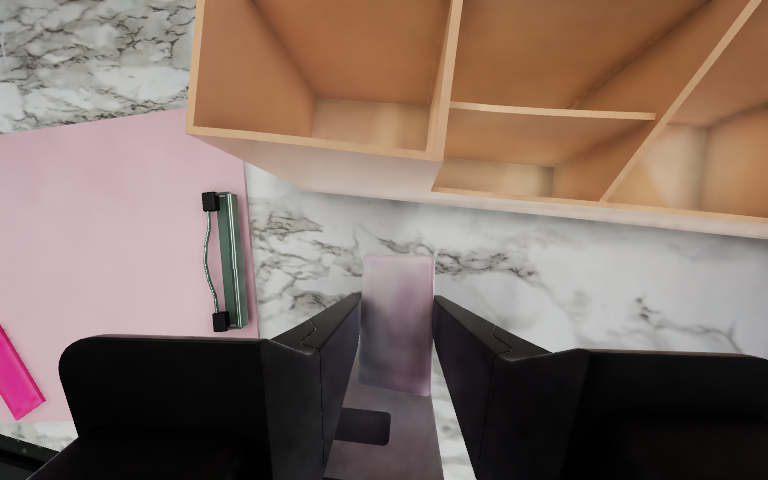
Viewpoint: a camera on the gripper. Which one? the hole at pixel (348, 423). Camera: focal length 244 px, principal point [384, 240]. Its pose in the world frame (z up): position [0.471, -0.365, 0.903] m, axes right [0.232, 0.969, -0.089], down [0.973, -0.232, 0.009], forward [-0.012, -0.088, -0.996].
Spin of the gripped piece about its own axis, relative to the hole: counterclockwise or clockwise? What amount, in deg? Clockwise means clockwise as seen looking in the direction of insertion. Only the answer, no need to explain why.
clockwise, 10 degrees
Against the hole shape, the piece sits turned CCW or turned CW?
CW
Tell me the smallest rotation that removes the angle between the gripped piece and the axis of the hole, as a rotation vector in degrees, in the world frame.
[2, 5, -1]
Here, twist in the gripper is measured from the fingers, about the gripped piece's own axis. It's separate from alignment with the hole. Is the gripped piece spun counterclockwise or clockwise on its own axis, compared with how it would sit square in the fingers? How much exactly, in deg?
clockwise, 15 degrees
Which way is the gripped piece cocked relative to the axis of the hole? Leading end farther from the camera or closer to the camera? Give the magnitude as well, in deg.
closer, 6 degrees
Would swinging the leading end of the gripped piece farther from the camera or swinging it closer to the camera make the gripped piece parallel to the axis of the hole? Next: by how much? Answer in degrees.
farther, 6 degrees
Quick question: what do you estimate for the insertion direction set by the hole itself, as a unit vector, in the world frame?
[0.96, -0.27, 0.00]
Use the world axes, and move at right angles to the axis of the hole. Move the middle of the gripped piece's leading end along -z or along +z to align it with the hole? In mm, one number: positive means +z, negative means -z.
9
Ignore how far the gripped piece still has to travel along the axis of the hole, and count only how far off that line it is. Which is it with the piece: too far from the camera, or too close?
Too far from the camera, 7 mm.
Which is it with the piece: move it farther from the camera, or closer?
Move it closer to the camera, 7 mm.
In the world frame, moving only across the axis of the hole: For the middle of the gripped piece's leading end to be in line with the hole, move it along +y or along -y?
-y
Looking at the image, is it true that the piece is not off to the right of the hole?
No
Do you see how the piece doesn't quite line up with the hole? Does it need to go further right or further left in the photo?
It needs to go further left.
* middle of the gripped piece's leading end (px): [395, 383]
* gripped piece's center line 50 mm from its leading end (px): [399, 264]
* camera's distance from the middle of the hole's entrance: 12.0 cm
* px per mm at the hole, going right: 2.6
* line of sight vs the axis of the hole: 52 degrees
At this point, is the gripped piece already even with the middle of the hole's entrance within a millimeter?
no
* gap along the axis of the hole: 12 mm
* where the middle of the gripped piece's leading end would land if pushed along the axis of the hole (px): [394, 410]
